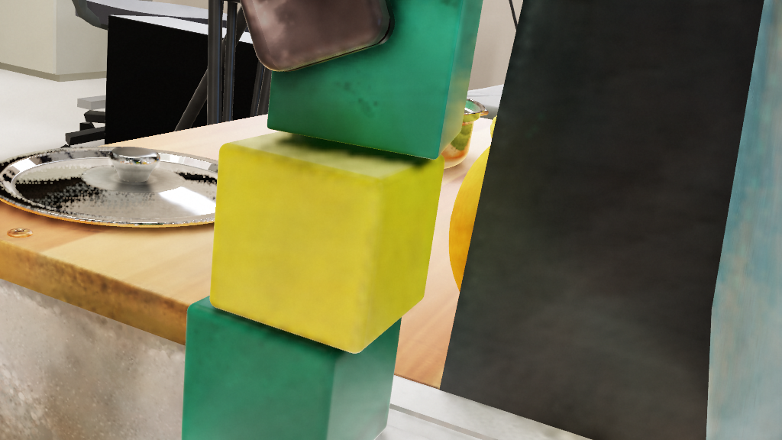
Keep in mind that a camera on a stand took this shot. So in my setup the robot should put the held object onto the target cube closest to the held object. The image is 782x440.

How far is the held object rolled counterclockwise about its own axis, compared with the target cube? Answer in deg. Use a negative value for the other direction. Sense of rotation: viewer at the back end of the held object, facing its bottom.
11

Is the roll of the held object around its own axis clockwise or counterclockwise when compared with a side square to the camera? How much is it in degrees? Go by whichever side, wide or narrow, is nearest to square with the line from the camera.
clockwise, 13°

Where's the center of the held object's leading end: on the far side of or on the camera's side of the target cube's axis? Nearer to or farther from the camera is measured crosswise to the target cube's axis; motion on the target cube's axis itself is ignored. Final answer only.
far side

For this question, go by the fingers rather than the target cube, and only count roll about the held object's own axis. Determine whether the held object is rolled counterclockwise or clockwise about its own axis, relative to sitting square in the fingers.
counterclockwise

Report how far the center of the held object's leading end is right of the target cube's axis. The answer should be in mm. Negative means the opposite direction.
5.1

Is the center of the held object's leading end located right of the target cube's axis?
yes

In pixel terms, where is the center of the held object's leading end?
(371, 131)

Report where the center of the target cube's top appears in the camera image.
(339, 147)

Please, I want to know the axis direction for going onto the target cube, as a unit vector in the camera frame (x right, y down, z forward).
[-0.14, 0.94, 0.30]

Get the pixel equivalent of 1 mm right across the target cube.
5.9

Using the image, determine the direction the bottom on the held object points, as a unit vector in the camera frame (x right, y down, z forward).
[-0.14, 0.95, 0.30]

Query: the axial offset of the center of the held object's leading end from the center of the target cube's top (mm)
1.7 mm

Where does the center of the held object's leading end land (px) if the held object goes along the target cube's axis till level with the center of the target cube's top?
(369, 140)
